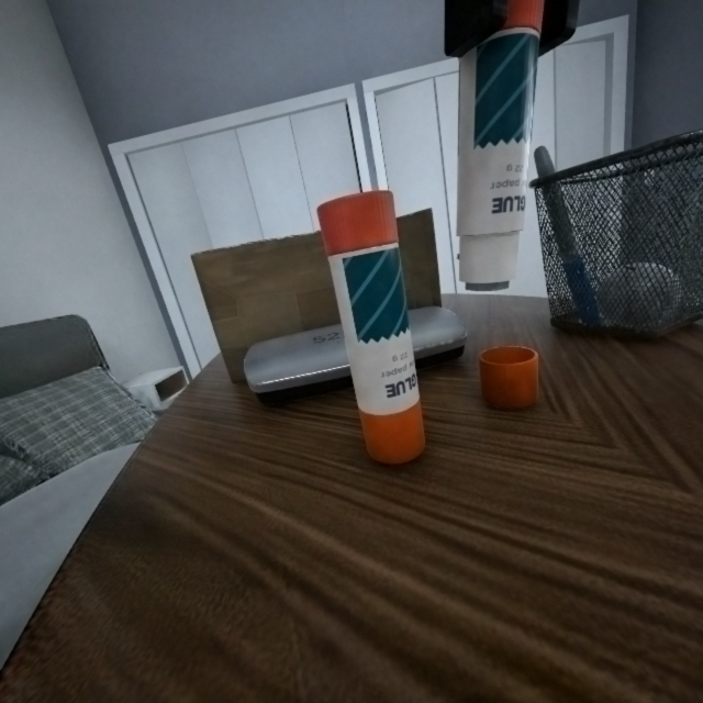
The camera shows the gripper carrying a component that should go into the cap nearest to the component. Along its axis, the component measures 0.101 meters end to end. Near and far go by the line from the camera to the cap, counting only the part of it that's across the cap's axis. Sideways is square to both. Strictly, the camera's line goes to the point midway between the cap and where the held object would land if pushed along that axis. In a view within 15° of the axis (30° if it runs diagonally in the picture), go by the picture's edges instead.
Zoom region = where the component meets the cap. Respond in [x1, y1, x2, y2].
[260, 0, 650, 390]
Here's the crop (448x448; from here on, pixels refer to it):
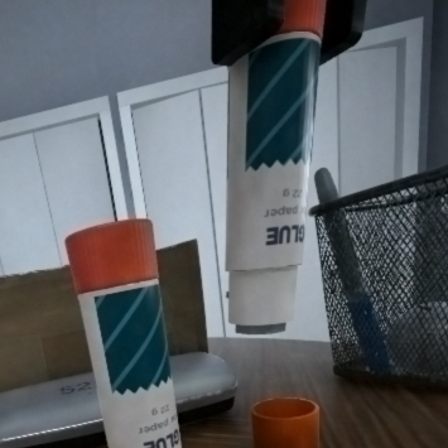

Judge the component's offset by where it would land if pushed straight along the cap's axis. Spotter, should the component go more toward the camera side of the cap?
No

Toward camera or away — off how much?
7.3 mm toward the camera.

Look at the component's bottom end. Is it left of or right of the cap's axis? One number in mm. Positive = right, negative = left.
-7.4

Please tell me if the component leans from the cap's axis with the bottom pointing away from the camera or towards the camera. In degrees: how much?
away, 1°

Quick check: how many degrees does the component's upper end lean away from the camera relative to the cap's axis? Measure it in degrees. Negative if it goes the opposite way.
-1

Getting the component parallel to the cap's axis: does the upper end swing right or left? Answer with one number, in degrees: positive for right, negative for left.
-6

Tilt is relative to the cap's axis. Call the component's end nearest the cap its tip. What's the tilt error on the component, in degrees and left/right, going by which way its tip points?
6° left
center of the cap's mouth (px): [283, 407]
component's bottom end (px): [259, 330]
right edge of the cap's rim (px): [315, 406]
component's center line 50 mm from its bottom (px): [266, 185]
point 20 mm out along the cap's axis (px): [281, 362]
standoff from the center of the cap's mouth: 35.6 mm
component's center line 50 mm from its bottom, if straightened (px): [250, 189]
